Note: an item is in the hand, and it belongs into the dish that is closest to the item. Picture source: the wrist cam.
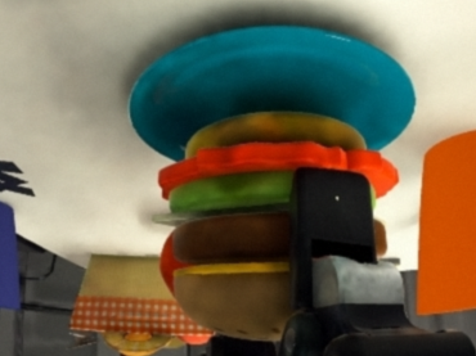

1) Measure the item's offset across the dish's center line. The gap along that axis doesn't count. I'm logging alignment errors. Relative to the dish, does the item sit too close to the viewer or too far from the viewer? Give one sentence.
It sits too far from the viewer.
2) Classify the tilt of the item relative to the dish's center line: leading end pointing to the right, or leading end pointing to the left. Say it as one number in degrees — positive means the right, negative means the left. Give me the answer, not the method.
1
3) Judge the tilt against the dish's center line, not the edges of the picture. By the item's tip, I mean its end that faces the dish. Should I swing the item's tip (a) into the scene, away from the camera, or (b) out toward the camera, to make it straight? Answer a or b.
a
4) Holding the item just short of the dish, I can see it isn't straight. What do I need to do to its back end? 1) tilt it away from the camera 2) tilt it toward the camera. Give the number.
2
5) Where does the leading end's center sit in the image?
[276, 144]
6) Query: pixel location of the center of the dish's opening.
[273, 126]
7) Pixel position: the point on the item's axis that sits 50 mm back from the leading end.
[279, 290]
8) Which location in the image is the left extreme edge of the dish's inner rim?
[147, 133]
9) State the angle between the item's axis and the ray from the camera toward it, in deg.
69 degrees
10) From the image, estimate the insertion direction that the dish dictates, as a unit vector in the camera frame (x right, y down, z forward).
[-0.03, -0.92, 0.39]
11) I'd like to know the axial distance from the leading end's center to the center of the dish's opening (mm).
4.8 mm
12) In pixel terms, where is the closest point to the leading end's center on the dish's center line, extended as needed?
[274, 139]
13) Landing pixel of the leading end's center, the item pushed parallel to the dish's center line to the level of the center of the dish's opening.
[275, 132]
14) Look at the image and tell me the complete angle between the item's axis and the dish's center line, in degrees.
4 degrees
